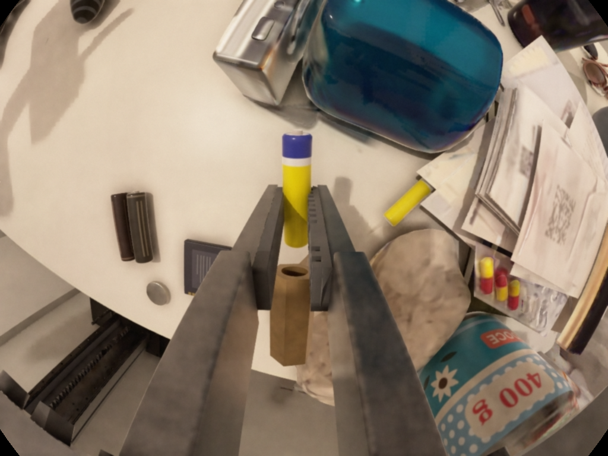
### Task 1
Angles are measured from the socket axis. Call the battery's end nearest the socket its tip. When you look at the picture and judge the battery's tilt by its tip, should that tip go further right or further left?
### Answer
The tip should go further left.
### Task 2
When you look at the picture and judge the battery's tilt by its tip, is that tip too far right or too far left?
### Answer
The tip is too far right.
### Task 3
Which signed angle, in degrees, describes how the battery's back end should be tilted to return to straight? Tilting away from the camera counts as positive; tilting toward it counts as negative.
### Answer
+17°
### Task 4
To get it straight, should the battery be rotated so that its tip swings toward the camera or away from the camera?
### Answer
Toward the camera
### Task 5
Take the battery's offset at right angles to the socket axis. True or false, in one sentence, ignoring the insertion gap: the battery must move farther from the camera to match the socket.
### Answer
False, it must not move farther from the camera.
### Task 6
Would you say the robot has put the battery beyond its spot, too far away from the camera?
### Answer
Yes
